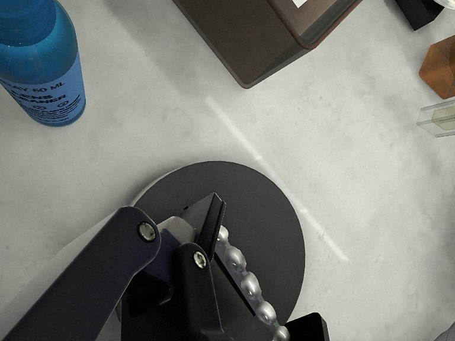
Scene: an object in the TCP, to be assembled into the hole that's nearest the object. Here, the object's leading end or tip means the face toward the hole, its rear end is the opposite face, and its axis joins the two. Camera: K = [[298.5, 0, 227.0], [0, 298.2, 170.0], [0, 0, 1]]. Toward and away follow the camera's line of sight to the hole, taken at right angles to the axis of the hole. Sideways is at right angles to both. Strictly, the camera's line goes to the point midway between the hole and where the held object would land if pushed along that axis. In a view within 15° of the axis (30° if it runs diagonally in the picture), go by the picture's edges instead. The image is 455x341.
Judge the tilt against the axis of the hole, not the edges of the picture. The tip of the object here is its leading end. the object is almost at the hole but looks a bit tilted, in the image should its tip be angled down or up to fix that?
its tip should be angled down.

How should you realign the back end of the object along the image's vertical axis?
Tilt it up
